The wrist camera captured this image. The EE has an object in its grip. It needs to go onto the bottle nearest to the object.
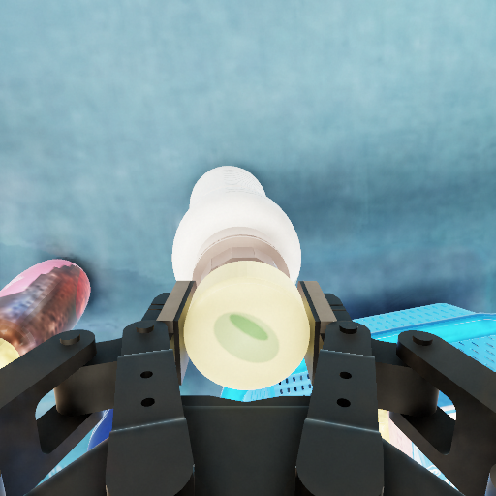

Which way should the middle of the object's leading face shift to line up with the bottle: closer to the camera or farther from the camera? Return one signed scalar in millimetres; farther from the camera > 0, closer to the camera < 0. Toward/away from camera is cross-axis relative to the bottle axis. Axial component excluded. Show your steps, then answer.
Leading end at (246, 312), bottle at (243, 298)
Gap along the axis ≈ 12.6 mm
Pushed straight on, it lands at (244, 298)
Its miss has a component of 0.1 px closer to the camera
Scale that way ≈ 2.38 px/mm
Offset = 0.1 / 2.38 = 0.0 mm
Answer: 0.0
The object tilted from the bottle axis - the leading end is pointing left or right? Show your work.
Leading end at (246, 312)
10 mm back along its center line: (246, 325)
If it were straight, that would be at (249, 325)
The difference has a component of 2.2 px left
At about 3.0 px/mm, that's 2.2 / 3.0 = 0.7 mm
Its tail end leans asin(0.7 / 10) = 4° that way, so its leading end points right
Answer: Right
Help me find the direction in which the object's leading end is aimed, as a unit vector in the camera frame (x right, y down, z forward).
[0.00, -0.29, 0.96]
